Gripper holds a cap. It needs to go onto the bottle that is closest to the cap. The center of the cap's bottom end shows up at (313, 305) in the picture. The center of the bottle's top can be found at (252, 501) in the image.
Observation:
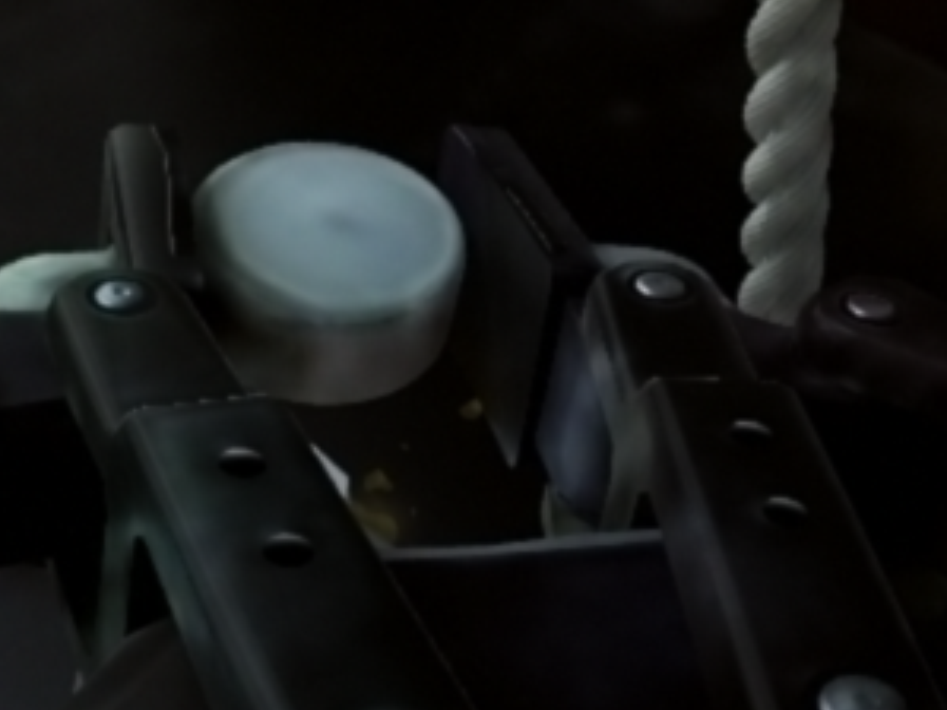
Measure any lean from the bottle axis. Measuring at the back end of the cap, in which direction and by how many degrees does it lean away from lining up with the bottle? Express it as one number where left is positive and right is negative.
-9°
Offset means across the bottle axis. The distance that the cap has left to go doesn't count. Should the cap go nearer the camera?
No
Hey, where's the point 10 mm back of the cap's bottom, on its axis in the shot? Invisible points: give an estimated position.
(325, 236)
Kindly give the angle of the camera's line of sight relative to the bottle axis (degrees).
39
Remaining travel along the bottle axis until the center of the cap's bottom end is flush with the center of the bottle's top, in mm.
34.8 mm
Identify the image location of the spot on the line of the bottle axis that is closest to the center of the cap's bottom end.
(232, 302)
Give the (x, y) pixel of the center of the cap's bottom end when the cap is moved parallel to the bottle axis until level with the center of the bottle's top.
(323, 505)
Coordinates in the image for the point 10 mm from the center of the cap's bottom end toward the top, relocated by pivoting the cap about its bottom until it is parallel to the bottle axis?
(309, 237)
